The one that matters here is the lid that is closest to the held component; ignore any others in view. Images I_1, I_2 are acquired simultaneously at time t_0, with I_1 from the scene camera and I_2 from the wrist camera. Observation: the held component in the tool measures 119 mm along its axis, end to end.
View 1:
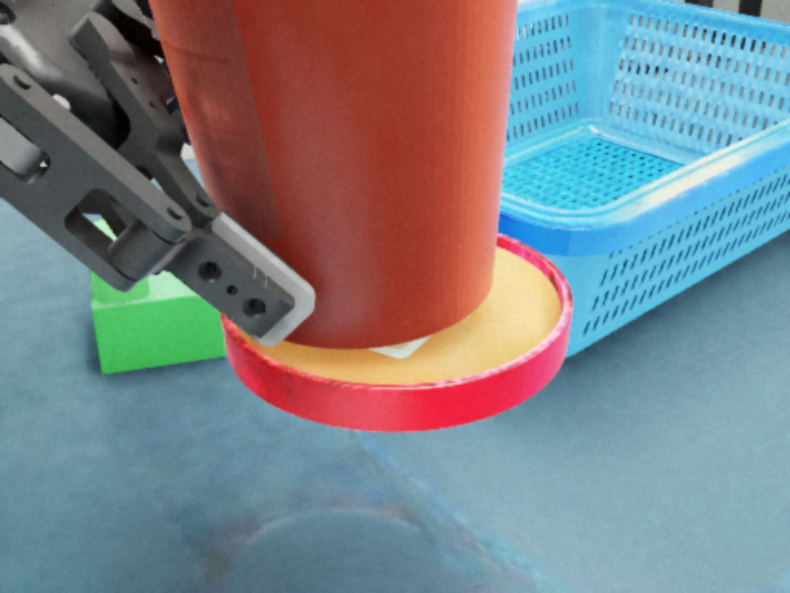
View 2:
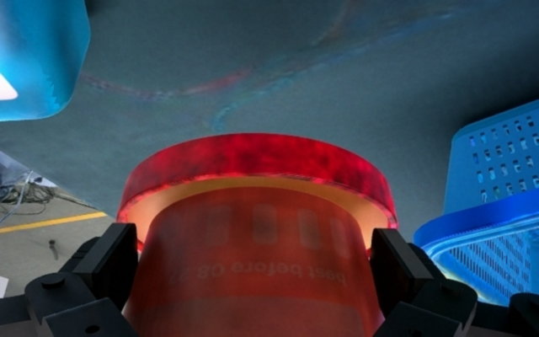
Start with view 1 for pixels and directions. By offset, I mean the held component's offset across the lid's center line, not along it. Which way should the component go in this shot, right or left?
It should go right.
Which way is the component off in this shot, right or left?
It's off to the left.
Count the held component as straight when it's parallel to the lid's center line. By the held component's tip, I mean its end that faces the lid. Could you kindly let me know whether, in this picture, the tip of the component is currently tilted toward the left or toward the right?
The tip is tilted toward the right.
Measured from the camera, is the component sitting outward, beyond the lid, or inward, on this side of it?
Inward
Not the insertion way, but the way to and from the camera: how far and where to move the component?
1.2 mm farther from the camera
